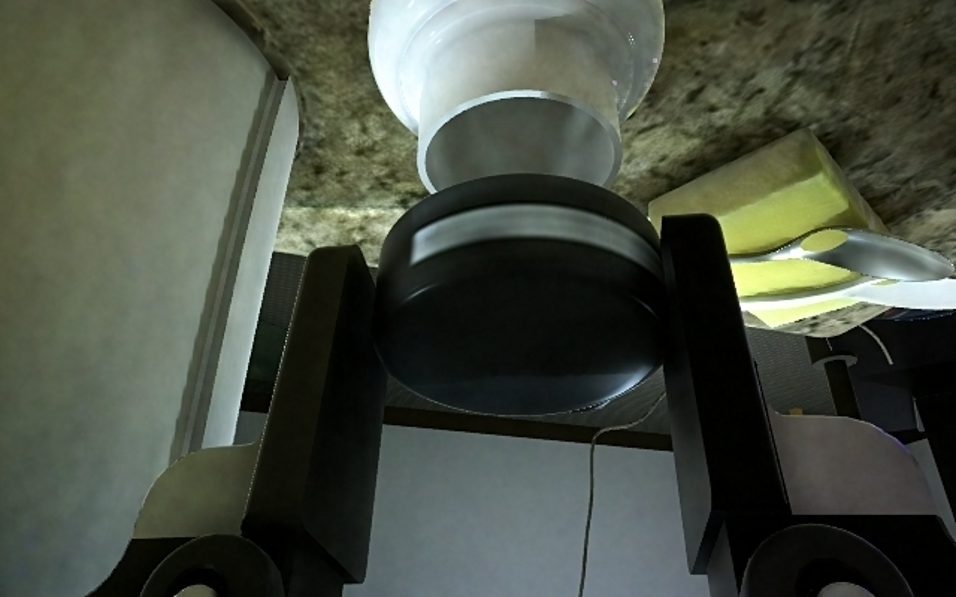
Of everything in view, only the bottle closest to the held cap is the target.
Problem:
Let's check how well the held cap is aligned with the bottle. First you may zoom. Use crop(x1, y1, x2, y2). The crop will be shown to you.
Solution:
crop(250, 0, 670, 420)
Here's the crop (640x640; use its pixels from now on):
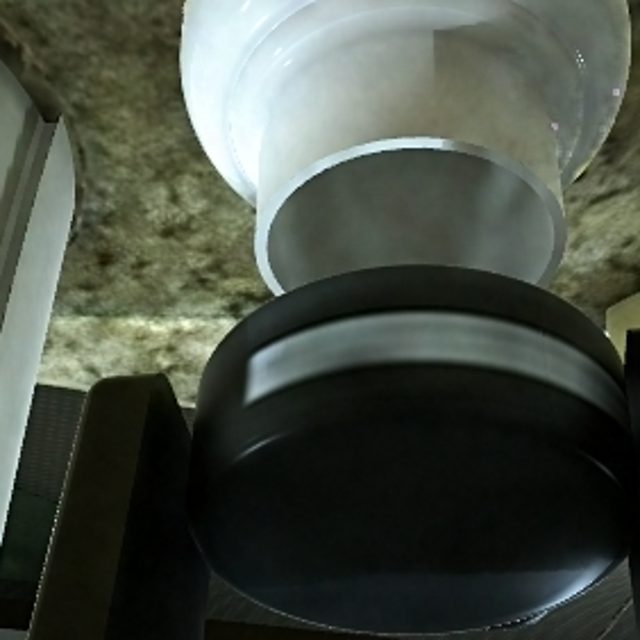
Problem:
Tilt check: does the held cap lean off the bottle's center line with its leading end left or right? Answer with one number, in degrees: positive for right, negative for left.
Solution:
0
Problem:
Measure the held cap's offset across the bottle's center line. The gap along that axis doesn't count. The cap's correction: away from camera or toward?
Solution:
Toward the camera.
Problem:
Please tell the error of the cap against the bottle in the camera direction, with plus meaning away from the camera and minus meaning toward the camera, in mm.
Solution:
+1.6 mm
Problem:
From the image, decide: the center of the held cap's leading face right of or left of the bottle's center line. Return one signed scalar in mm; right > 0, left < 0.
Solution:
-0.5
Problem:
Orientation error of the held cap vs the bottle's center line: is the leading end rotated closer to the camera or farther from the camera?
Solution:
farther
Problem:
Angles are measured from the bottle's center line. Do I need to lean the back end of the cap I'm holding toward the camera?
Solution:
No.
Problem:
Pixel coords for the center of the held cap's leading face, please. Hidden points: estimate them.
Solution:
(410, 414)
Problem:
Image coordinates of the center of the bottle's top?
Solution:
(409, 253)
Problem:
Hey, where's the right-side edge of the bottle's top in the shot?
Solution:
(567, 246)
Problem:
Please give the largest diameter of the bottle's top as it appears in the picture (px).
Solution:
311
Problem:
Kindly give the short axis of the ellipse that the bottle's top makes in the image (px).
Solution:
204
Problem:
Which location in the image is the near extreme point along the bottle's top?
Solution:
(405, 136)
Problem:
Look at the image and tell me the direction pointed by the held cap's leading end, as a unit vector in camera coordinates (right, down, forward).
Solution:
[0.01, -0.82, 0.57]
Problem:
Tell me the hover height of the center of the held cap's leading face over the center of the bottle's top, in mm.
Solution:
18.1
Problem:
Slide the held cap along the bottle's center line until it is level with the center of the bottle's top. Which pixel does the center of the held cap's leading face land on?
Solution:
(405, 263)
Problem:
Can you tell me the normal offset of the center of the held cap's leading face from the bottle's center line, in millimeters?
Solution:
1.6
